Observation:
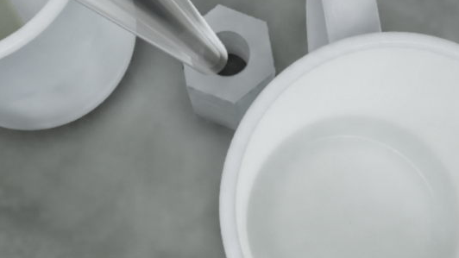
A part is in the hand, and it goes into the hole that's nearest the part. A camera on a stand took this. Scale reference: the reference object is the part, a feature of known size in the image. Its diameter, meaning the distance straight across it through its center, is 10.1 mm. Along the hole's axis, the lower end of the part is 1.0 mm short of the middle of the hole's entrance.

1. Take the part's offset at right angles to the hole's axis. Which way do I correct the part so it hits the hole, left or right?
right

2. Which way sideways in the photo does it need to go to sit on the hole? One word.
right

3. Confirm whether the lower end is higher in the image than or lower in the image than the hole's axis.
lower

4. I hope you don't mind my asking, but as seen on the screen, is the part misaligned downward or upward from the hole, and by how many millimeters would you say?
Downward, 1.2 mm

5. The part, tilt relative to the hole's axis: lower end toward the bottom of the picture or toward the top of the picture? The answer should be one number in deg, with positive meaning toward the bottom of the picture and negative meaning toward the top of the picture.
-10

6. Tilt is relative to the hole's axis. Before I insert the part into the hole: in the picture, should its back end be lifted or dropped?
Lifted

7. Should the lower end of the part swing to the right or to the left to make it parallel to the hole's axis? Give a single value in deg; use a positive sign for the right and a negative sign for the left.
-2

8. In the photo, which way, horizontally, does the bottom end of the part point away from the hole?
Right
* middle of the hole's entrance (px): (226, 53)
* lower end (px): (209, 56)
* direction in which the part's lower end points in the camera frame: [0.02, -0.03, 1.00]
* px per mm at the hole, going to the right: 3.6
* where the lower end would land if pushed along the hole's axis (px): (209, 57)
